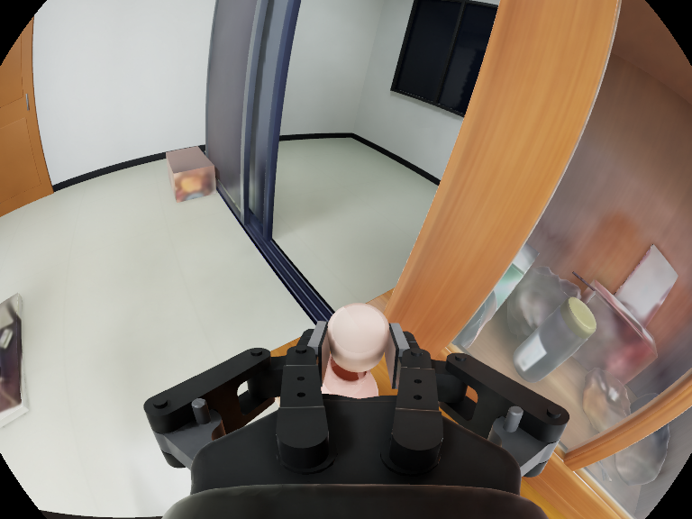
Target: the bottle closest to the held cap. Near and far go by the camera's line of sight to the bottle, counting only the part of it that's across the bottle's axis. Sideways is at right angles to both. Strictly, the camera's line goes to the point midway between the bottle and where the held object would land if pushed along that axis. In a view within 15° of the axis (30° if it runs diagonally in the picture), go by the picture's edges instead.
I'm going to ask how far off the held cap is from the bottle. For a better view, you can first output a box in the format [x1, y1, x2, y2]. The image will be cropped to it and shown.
[290, 290, 400, 400]
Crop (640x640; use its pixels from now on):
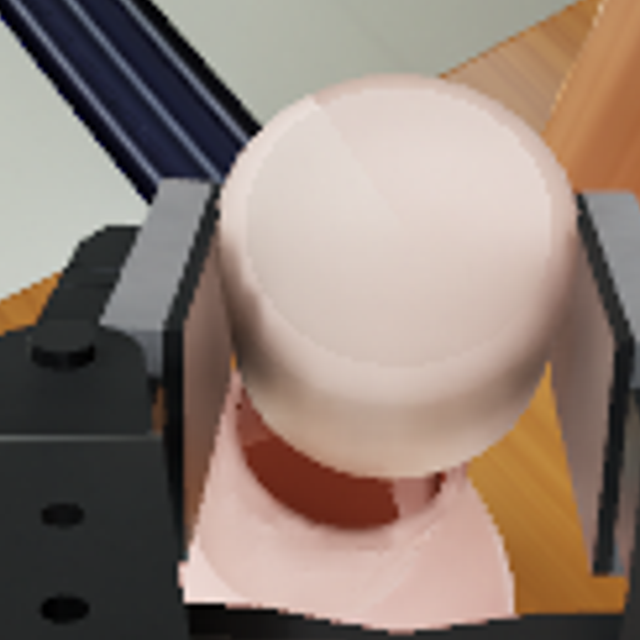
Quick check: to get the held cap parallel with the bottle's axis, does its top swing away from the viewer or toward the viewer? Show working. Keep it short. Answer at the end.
If it were straight, the held cap would be seen about 34° from end-on
It's seen about 20° from end-on
Its top leans 34 - 20 = 14° toward the viewer, so its bottom points away from the viewer
Answer: Away
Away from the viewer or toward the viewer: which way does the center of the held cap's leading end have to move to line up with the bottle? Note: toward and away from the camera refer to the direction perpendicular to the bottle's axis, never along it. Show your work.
Bottom at (391, 326), bottle at (346, 428)
Gap along the axis ≈ 21.2 mm
Pushed straight on, it lands at (349, 417)
Its miss has a component of 11.0 px away from the viewer
Scale that way ≈ 7.36 px/mm
Offset = 11.0 / 7.36 = 1.5 mm
Answer: Toward
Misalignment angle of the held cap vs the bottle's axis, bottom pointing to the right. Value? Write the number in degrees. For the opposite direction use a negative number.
7
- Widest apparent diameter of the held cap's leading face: 319 px
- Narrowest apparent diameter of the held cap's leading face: 293 px
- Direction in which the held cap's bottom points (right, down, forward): [0.01, 0.62, 0.79]
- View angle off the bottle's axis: 30°
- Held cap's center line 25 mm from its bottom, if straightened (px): (452, 190)
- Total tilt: 16°
